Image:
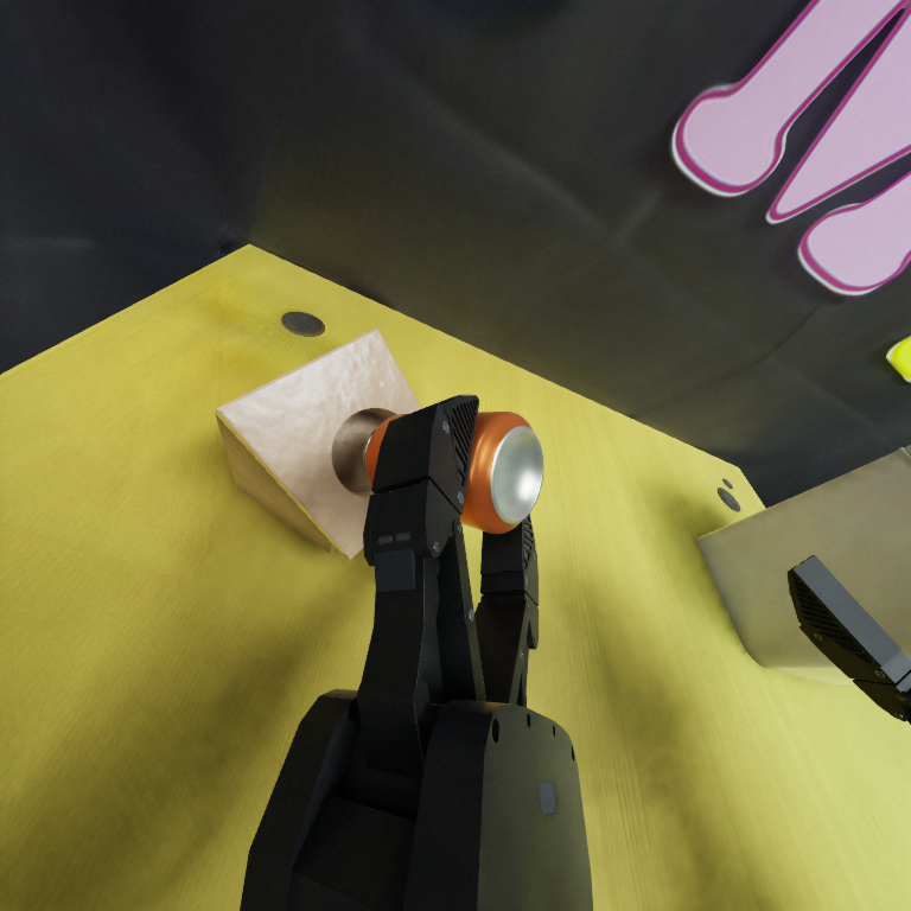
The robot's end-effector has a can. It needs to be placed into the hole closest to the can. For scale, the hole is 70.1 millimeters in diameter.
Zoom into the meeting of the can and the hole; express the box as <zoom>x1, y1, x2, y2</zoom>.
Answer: <zoom>250, 270, 600, 620</zoom>
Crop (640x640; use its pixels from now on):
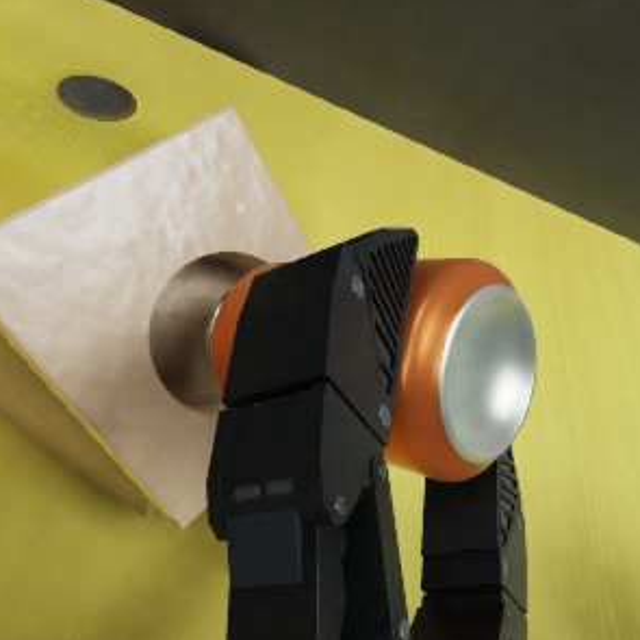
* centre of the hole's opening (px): x=234, y=335
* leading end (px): x=262, y=340
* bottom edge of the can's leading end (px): x=253, y=402
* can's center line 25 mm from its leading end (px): x=298, y=345
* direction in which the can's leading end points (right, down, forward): [-0.72, -0.08, 0.68]
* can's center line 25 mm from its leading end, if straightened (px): x=292, y=344
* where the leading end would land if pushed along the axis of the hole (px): x=258, y=339
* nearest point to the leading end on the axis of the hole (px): x=237, y=335
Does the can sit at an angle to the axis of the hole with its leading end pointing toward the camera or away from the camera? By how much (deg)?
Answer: 6.6° toward
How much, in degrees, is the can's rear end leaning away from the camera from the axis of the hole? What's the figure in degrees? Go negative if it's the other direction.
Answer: 6.6
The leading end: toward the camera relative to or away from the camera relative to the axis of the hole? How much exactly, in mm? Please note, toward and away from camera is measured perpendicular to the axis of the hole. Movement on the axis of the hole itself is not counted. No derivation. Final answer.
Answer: 11 mm away
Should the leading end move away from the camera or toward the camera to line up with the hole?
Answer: toward
